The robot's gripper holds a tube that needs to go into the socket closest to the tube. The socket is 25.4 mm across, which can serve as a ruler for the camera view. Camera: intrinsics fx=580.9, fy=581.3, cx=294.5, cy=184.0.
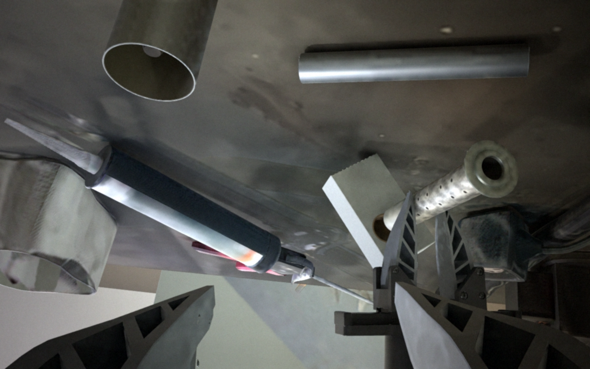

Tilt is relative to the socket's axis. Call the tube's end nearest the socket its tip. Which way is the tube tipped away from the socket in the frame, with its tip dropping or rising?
rising

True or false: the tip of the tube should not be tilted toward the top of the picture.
True
